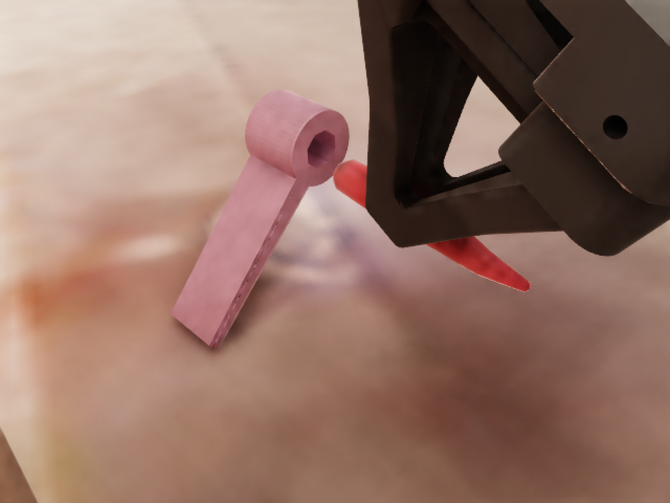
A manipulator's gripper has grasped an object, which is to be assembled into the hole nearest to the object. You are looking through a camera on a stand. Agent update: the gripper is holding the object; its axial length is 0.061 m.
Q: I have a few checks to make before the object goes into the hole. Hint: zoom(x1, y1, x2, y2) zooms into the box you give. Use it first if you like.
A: zoom(270, 100, 400, 230)
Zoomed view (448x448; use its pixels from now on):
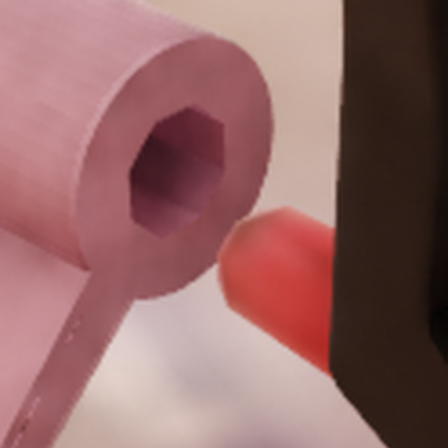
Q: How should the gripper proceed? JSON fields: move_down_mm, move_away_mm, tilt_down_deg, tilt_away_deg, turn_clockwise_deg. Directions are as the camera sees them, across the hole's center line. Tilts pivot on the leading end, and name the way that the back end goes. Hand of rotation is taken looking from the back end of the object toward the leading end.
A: {"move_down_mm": -2.9, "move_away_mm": -2.7, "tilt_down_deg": -5, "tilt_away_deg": -6, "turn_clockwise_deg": 0}
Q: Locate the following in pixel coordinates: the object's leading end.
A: (230, 238)
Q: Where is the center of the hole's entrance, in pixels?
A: (177, 171)
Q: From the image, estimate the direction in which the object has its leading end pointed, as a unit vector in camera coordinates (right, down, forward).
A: [-0.72, -0.51, 0.48]
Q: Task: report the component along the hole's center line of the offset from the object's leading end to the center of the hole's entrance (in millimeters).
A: 5.4 mm
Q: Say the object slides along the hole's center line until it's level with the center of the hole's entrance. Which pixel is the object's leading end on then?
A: (181, 214)
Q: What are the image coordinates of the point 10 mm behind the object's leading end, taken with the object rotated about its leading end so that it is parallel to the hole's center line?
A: (323, 284)
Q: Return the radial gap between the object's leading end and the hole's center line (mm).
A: 4.0 mm
